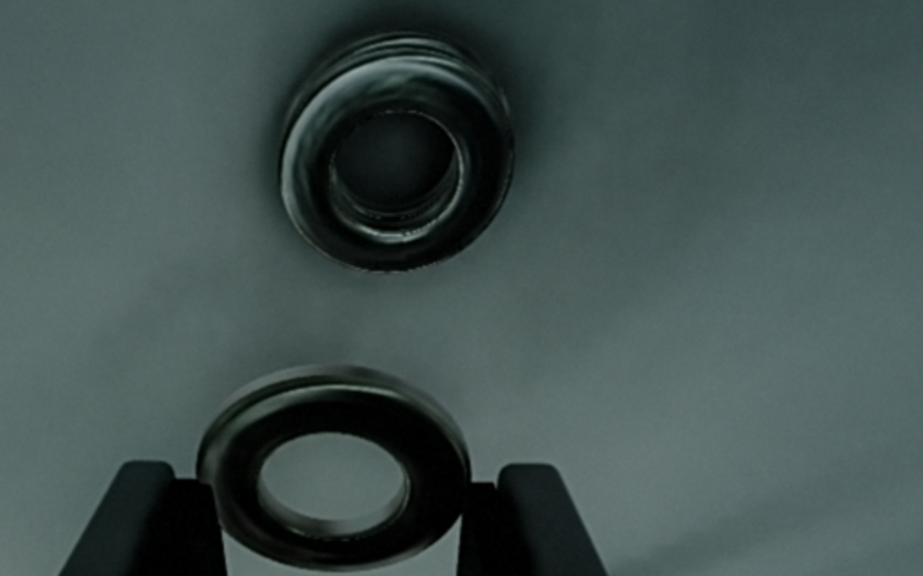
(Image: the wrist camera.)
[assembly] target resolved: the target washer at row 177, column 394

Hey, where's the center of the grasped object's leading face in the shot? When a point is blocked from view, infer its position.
(332, 470)

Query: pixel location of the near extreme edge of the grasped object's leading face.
(321, 362)

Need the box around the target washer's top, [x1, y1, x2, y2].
[279, 51, 516, 276]

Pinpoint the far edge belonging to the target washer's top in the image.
(395, 277)

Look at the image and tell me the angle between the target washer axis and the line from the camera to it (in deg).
27

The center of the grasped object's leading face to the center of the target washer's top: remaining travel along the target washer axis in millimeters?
22.3 mm

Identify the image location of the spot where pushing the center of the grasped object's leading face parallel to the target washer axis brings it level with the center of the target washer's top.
(333, 293)

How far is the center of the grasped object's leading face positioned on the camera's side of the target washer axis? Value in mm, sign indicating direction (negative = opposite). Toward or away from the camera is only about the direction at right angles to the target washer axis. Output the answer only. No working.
-11.2

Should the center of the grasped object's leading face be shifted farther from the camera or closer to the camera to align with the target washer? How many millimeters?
11.2 mm closer

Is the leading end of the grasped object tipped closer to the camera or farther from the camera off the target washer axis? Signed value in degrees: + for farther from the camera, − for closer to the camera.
4

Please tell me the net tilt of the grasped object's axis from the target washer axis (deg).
5
